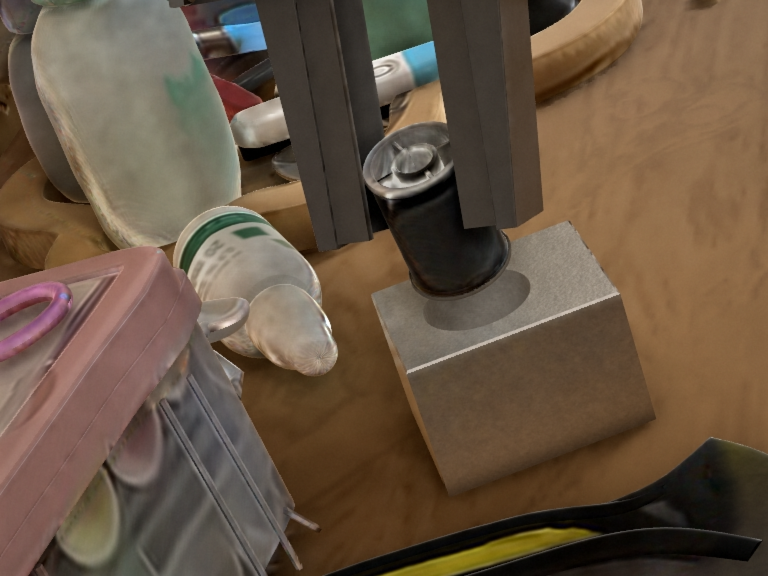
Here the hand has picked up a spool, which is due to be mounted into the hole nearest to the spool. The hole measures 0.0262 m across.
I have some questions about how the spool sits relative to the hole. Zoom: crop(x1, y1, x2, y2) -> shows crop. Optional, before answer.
crop(280, 70, 610, 400)
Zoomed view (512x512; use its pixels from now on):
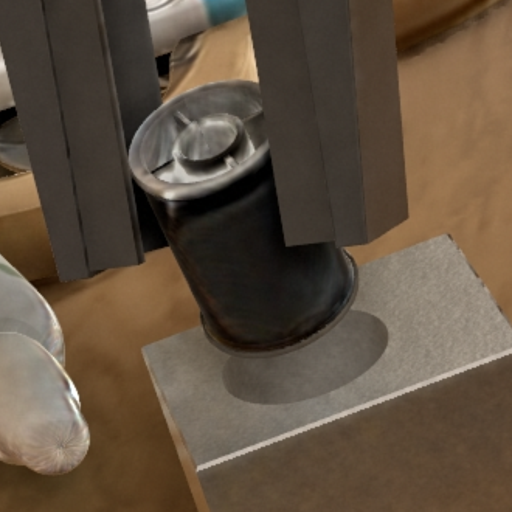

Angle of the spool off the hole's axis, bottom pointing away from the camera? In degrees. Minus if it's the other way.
+12

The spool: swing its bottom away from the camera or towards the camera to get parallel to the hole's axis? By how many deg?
towards, 12°

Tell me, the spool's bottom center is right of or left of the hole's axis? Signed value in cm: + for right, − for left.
-0.09

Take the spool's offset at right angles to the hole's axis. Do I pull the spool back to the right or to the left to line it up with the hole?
right

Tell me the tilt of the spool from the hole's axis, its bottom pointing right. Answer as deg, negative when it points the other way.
+5

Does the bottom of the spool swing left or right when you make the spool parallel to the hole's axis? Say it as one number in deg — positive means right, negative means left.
-5

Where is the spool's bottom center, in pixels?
(279, 298)

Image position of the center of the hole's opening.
(304, 355)

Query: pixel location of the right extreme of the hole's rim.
(387, 328)

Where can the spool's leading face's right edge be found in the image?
(358, 267)

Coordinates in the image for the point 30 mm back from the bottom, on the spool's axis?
(213, 152)

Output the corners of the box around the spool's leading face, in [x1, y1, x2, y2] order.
[200, 240, 360, 359]

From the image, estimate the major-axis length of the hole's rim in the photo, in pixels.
173 px

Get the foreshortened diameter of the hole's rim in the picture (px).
83 px

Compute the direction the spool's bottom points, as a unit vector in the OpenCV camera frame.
[0.34, 0.70, 0.63]

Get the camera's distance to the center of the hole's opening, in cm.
50.3 cm

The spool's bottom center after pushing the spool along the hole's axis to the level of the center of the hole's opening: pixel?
(299, 358)

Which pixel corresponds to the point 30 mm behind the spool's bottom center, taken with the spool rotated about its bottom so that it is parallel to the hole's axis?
(223, 125)
